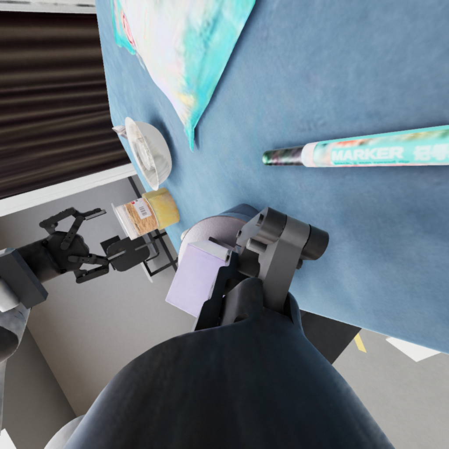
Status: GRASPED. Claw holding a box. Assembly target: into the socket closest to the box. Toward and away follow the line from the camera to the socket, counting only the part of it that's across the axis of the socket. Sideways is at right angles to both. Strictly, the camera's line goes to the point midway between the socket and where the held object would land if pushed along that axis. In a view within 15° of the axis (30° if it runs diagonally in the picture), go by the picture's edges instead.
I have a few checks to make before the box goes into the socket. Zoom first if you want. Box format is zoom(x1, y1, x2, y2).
zoom(140, 190, 280, 330)
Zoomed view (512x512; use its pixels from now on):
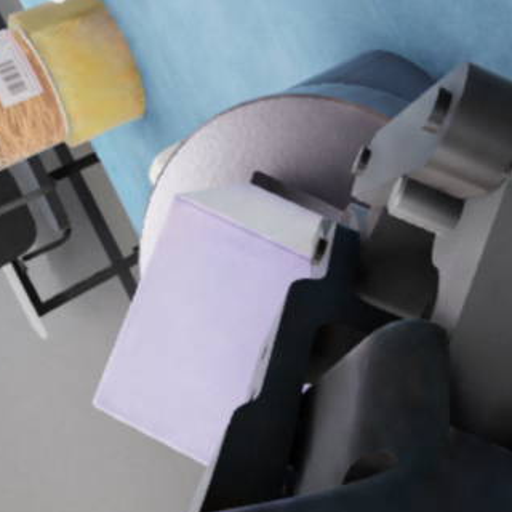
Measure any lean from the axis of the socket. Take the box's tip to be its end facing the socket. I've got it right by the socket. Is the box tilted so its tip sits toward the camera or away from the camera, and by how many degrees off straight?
Tip away from the camera, 13°
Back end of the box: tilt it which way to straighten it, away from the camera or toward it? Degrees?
Away from the camera, 13°
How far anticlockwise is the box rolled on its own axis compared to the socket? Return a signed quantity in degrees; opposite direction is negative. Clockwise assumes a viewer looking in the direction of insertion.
0
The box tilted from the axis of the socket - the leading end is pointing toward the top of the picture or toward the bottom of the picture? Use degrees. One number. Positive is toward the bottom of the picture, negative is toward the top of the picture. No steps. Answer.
1
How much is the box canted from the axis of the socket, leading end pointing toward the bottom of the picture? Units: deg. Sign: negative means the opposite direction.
1
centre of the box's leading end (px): (290, 302)
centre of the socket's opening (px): (304, 289)
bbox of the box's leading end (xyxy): [178, 180, 411, 428]
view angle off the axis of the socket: 30 degrees
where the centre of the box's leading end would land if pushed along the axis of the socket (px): (303, 290)
